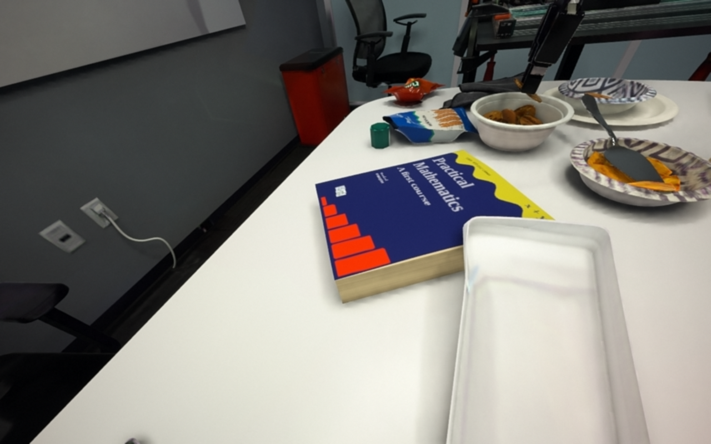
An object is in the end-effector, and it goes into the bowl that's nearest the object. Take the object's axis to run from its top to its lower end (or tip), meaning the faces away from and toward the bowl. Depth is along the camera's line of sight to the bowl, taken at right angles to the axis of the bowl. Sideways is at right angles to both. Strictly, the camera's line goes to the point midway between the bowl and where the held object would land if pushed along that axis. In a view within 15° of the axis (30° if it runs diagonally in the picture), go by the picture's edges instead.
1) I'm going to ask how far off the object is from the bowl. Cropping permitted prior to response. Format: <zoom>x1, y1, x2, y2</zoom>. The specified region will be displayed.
<zoom>430, 10, 620, 200</zoom>
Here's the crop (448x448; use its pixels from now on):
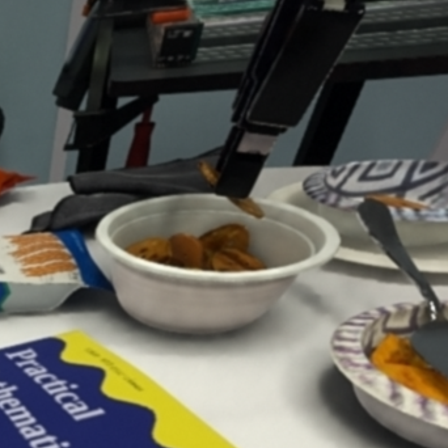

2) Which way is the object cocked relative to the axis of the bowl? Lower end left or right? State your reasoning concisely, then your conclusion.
Lower end at [228, 193]
10 mm back along its center line: [241, 180]
If it were straight, that would be at [233, 177]
The difference has a component of 9.4 px right
At about 1.7 px/mm, that's 9.4 / 1.7 = 5.5 mm
Its top leans asin(5.5 / 10) = 33° that way, so its lower end points left
Answer: Left

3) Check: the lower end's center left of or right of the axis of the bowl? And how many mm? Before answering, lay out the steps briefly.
Lower end at [228, 193], bowl at [210, 230]
Gap along the axis ≈ 28.6 mm
Pushed straight in, it lands at [214, 235]
Its miss has a component of 5.0 px right
Scale that way ≈ 1.56 px/mm
Offset = 5.0 / 1.56 = 3.2 mm
Answer: Right, 3.2 mm

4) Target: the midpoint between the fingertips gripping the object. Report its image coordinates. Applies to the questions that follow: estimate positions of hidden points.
[225, 193]

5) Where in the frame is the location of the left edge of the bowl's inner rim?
[109, 223]

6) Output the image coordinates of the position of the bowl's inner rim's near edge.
[197, 270]

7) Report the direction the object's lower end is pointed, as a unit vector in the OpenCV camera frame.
[-0.42, 0.50, 0.76]

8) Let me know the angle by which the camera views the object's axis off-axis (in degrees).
81 degrees
